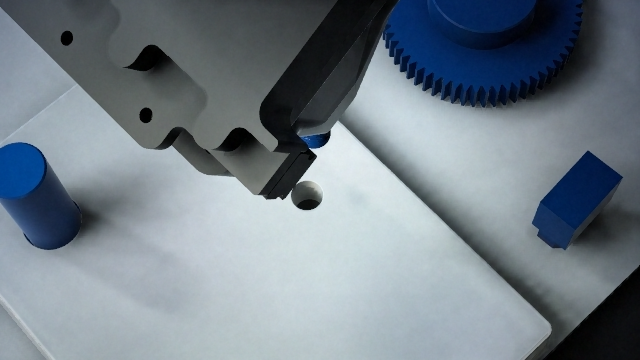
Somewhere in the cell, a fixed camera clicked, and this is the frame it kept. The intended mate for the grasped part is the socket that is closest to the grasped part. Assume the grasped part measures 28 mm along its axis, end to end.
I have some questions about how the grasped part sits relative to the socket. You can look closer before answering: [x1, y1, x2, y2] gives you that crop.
[260, 110, 390, 240]
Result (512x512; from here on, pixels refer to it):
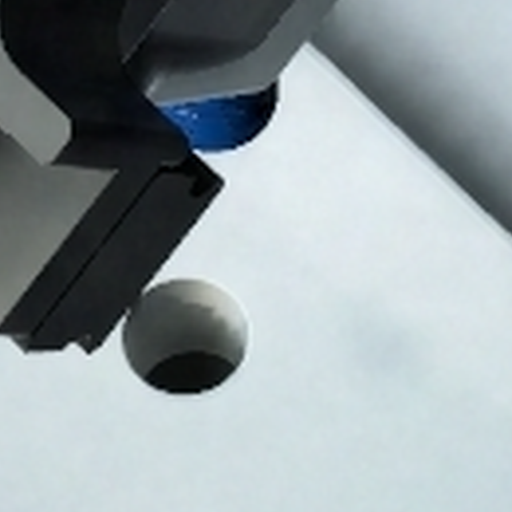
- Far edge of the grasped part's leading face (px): (209, 38)
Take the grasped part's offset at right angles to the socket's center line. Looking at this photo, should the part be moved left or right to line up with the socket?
It should be moved left.
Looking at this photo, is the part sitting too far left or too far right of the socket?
It's sitting too far right.
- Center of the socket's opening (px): (185, 335)
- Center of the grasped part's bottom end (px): (215, 96)
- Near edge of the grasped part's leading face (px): (221, 154)
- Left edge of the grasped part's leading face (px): (151, 102)
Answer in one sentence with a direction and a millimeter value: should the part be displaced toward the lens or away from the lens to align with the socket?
It should be displaced 2.5 mm toward the lens.
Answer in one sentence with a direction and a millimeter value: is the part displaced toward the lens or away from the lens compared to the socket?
It is displaced 2.5 mm away from the lens.
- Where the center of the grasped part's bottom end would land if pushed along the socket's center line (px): (233, 299)
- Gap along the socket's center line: 33.9 mm
